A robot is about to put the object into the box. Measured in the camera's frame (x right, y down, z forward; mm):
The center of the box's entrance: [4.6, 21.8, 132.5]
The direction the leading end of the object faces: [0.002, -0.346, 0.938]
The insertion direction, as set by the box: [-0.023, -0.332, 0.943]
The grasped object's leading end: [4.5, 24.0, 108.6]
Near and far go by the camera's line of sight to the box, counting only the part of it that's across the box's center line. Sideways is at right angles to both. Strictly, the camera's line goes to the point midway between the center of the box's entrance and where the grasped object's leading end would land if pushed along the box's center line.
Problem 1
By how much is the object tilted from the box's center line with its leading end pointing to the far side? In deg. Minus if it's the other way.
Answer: -0.7
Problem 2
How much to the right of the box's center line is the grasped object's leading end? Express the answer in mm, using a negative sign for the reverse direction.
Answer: 0
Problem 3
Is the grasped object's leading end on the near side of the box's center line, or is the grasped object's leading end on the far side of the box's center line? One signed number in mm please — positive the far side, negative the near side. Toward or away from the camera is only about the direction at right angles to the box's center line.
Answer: -6
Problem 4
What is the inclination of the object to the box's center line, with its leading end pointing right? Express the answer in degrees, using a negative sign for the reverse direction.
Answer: 1.5
